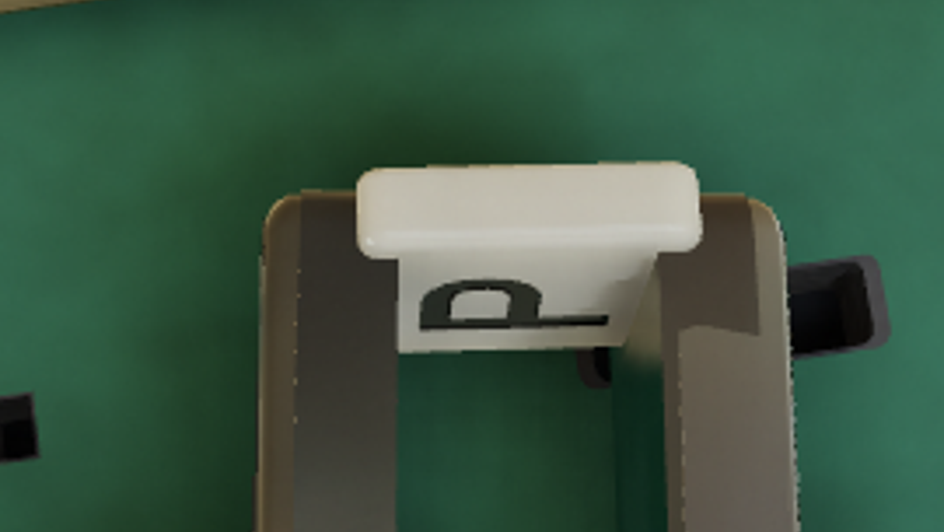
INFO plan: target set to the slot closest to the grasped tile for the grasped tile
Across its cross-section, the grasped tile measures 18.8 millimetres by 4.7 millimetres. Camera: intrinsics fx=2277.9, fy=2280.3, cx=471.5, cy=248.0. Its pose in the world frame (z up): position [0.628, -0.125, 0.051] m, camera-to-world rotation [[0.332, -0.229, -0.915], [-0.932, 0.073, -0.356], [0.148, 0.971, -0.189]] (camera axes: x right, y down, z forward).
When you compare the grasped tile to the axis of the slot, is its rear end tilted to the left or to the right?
right
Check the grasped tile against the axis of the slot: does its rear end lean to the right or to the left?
right
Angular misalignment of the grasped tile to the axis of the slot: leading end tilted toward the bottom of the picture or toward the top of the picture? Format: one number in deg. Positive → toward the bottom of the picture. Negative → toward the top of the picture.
10
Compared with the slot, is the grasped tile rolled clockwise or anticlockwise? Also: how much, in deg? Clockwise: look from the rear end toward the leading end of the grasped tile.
6° clockwise
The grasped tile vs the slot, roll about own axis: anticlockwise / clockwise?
clockwise
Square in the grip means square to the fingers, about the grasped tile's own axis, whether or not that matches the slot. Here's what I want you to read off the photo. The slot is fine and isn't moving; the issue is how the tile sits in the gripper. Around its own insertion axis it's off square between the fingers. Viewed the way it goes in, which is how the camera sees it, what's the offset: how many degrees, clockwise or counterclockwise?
2 degrees counterclockwise
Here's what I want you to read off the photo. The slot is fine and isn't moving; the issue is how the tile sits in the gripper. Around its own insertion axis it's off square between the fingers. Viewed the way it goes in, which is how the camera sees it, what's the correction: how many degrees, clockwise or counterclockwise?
2 degrees clockwise
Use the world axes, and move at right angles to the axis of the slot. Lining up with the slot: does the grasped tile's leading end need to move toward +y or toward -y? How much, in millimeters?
15.7 mm -y
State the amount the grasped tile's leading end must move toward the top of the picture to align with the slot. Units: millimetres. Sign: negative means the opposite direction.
3.2
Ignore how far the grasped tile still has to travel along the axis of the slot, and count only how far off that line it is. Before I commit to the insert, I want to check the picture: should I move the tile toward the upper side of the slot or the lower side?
Move it toward the upper side in the picture.
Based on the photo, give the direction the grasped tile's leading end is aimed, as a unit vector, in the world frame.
[-0.95, -0.25, 0.17]
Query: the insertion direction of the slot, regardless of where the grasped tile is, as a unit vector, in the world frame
[-0.94, -0.33, 0.00]
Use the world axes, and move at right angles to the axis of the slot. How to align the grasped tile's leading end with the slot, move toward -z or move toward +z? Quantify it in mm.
0.7 mm -z
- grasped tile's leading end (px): [506, 317]
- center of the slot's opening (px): [730, 321]
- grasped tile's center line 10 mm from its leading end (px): [518, 259]
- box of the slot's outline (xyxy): [583, 259, 876, 384]
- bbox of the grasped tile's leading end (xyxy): [353, 277, 659, 357]
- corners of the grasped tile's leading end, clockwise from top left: [353, 284], [654, 277], [659, 349], [355, 357]
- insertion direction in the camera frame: [0.00, 0.19, 0.98]
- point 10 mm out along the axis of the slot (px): [747, 298]
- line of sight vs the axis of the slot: 11°
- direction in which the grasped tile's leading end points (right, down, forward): [-0.06, 0.36, 0.93]
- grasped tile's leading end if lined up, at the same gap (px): [769, 266]
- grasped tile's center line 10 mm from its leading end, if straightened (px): [509, 289]
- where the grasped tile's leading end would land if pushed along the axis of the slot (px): [501, 366]
